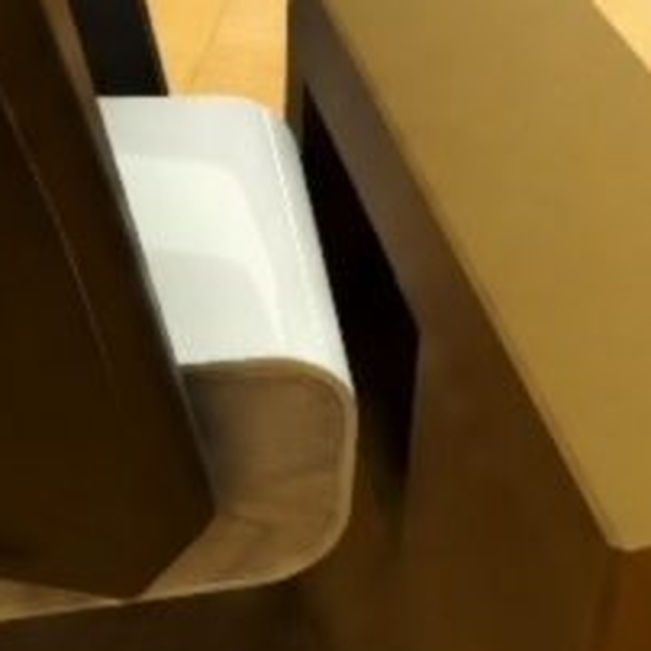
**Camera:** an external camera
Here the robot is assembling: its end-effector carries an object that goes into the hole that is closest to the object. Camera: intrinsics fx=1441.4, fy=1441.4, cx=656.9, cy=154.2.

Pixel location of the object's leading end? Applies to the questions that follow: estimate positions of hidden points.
(322, 317)
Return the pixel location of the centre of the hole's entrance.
(348, 306)
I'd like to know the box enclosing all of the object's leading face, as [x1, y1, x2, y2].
[292, 121, 362, 547]
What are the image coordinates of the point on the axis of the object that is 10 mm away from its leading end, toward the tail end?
(216, 325)
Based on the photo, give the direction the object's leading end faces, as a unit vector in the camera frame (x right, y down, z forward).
[0.93, -0.03, 0.36]
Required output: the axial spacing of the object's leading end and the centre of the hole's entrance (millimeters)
2.1
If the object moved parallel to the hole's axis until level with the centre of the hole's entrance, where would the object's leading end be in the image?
(343, 314)
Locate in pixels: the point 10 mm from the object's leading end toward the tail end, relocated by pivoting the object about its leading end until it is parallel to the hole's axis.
(217, 333)
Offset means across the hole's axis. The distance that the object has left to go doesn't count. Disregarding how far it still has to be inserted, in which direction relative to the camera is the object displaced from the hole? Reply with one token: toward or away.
away
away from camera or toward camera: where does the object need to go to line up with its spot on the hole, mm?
toward camera, 2.8 mm
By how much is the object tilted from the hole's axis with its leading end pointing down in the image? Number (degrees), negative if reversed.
+4.0
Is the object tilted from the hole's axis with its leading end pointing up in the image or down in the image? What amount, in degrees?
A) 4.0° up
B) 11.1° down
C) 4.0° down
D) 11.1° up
C
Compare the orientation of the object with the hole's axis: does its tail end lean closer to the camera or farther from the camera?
Farther
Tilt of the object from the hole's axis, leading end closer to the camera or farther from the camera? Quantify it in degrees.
3.8° closer
